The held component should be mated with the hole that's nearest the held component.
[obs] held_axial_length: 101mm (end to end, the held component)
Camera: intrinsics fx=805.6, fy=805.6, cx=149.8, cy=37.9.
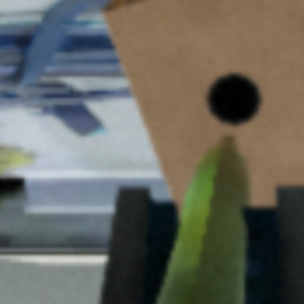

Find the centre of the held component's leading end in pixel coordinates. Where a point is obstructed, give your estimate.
(227, 143)
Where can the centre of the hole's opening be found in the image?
(234, 99)
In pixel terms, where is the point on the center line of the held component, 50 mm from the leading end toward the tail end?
(214, 220)
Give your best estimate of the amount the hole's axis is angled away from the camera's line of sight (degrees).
17°
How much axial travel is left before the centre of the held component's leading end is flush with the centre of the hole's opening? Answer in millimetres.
25.8 mm
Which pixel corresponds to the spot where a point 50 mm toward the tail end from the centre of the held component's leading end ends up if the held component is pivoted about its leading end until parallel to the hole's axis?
(210, 293)
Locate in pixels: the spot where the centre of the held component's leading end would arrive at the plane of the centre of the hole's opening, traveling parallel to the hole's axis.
(233, 100)
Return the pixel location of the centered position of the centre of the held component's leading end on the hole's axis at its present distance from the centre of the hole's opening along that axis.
(229, 142)
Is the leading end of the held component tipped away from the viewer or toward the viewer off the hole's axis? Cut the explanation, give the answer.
Away
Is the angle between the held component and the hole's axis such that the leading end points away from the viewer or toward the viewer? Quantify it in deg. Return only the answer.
Away, 10°
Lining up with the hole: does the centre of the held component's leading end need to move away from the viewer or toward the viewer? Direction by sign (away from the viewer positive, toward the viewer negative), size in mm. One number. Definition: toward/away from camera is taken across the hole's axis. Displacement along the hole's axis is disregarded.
-0.2
